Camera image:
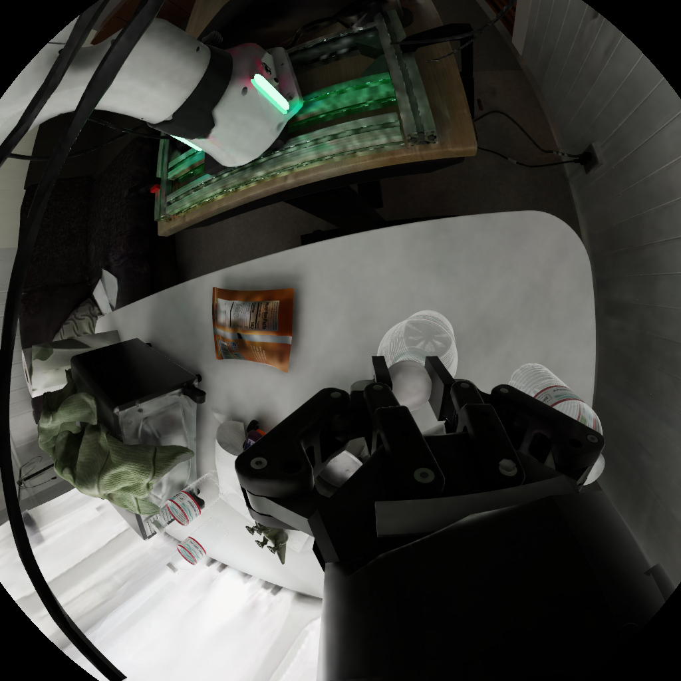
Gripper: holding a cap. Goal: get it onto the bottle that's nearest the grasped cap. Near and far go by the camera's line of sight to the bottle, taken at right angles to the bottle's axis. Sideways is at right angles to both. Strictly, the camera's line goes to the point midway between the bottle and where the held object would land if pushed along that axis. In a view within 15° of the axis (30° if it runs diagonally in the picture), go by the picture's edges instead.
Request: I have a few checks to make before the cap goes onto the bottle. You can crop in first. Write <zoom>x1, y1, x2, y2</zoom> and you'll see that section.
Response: <zoom>340, 350, 440, 450</zoom>
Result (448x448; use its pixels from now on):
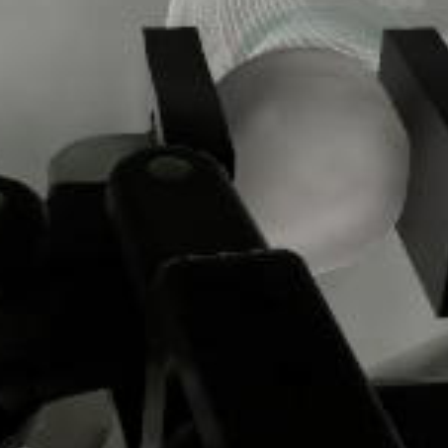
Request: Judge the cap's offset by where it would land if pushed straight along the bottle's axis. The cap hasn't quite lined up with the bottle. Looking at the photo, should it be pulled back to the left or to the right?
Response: It should be pulled back to the right.
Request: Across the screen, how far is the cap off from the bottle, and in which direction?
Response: 1 mm to the left
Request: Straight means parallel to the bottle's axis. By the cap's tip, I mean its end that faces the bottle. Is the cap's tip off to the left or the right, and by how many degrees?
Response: The left, 21°
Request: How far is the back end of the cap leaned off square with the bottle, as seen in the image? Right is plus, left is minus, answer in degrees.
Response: 21°
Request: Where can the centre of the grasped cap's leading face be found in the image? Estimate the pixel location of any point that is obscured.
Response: (293, 145)
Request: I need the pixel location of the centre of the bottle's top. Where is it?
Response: (318, 101)
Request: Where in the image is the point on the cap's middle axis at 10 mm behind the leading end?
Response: (307, 182)
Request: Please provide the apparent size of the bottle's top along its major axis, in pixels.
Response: 194 px
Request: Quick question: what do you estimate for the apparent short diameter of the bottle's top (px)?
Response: 184 px
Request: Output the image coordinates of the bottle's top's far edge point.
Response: (279, 184)
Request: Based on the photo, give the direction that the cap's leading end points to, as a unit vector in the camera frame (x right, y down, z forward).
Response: [0.03, -0.31, 0.95]
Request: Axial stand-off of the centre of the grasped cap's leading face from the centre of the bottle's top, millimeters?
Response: 22 mm
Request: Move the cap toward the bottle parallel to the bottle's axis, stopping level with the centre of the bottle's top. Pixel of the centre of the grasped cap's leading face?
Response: (314, 99)
